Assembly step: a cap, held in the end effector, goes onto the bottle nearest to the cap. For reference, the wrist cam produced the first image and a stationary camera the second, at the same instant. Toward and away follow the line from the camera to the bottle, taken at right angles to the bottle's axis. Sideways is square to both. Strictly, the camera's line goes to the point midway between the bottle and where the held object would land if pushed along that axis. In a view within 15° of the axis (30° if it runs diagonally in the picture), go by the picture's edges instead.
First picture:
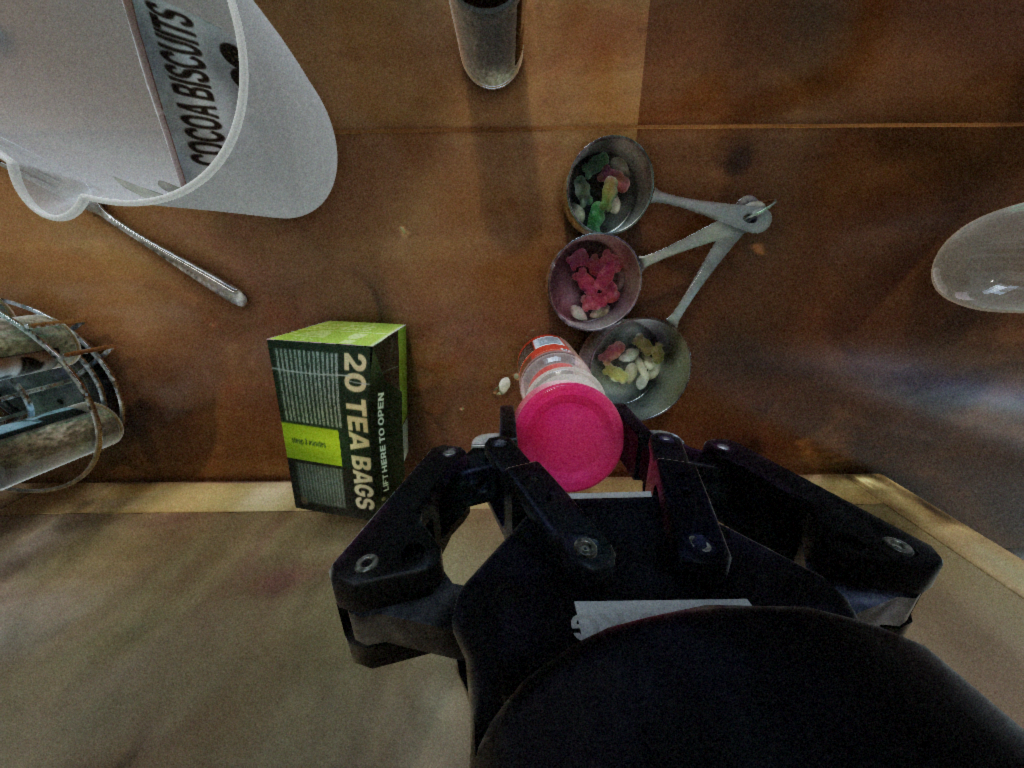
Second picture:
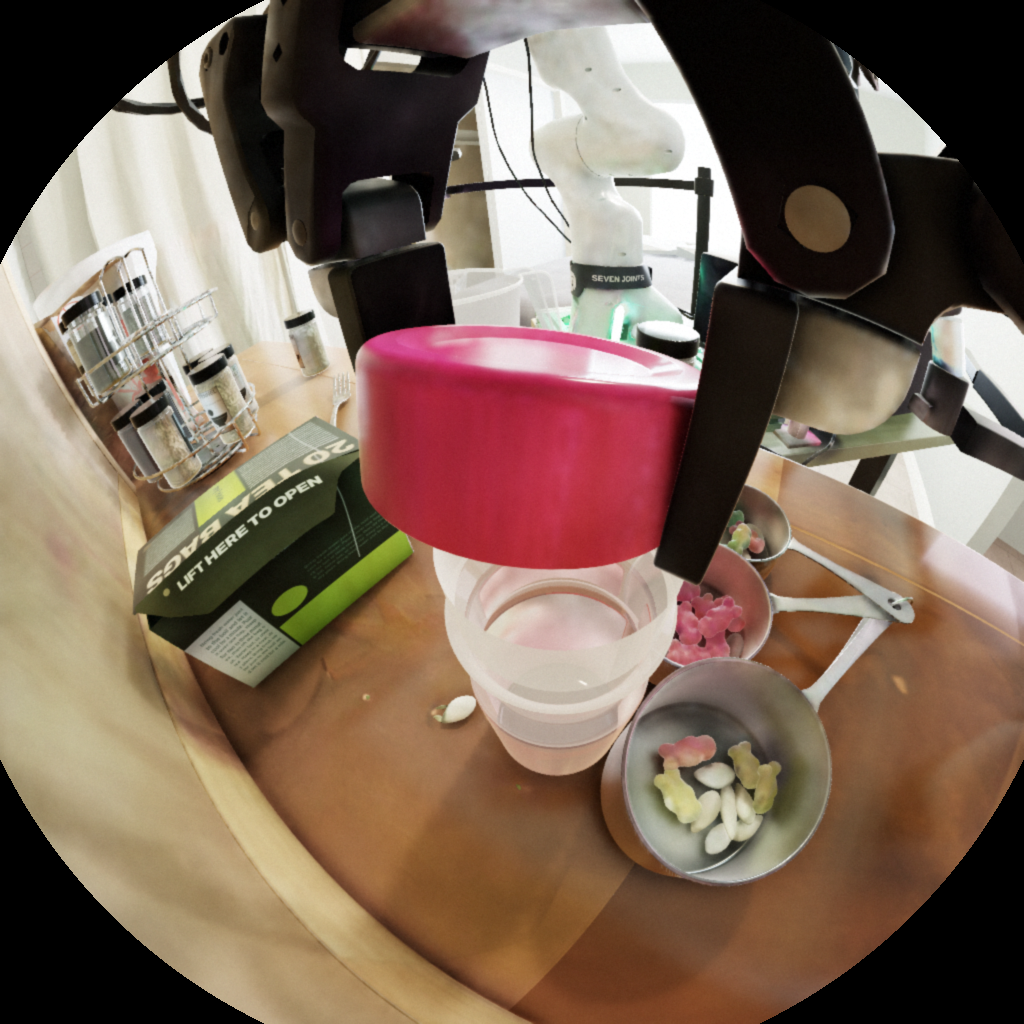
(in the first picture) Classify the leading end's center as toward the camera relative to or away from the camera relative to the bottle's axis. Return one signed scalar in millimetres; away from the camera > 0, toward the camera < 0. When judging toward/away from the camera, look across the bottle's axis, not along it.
-3.5
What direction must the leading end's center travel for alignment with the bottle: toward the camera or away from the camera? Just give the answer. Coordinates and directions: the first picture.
away
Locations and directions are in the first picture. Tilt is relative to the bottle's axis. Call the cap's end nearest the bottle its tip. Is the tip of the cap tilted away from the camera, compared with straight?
Yes
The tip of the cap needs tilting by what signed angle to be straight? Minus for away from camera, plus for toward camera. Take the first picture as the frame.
+15°
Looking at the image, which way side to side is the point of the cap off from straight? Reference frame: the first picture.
Left
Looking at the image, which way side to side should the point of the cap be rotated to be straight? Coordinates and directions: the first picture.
Right
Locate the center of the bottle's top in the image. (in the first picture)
[565, 409]
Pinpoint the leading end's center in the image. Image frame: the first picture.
[562, 430]
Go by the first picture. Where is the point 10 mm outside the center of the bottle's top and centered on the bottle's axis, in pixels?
[568, 416]
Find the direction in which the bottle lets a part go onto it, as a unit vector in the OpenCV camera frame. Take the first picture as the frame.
[-0.01, -0.33, 0.94]
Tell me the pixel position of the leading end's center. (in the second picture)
[526, 464]
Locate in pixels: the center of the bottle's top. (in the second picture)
[561, 589]
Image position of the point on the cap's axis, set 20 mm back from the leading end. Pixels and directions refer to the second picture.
[540, 342]
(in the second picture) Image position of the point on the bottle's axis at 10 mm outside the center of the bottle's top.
[561, 560]
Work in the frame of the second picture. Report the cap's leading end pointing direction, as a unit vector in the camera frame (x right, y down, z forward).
[-0.08, 0.84, 0.53]
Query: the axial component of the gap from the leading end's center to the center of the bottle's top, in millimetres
29.5 mm
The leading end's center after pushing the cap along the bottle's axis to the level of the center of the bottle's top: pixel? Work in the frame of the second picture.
[535, 571]
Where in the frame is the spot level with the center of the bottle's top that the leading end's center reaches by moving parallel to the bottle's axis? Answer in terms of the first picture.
[554, 407]
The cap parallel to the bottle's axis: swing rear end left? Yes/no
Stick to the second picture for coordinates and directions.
yes
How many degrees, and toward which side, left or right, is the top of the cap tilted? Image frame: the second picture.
10 degrees, right
